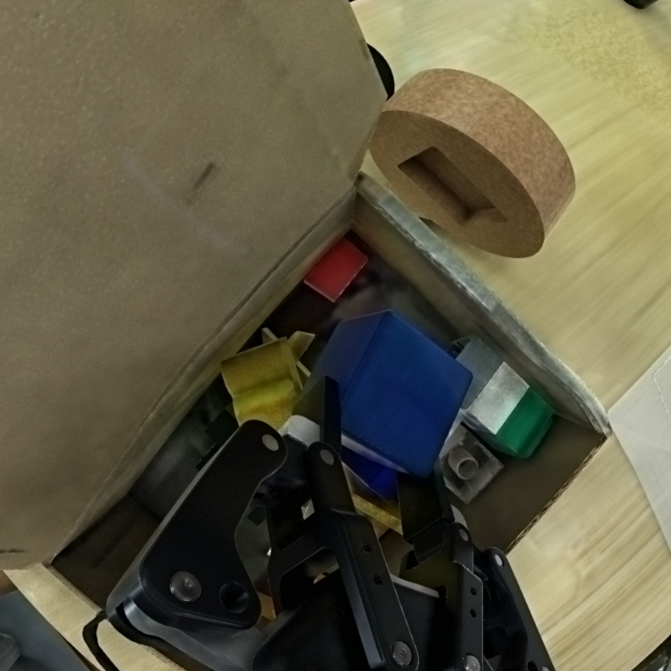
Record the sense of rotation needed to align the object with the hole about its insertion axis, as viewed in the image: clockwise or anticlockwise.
anticlockwise
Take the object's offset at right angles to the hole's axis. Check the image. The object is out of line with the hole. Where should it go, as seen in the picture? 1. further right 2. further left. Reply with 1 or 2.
2
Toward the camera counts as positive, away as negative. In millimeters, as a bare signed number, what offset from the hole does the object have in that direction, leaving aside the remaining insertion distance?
13.2
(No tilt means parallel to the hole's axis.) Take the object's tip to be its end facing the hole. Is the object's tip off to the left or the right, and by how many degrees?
The left, 8°
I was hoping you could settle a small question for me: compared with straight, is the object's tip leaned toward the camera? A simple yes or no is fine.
No
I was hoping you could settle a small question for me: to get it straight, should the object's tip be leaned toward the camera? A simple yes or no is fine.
Yes
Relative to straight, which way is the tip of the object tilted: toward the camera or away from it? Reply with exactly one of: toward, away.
away
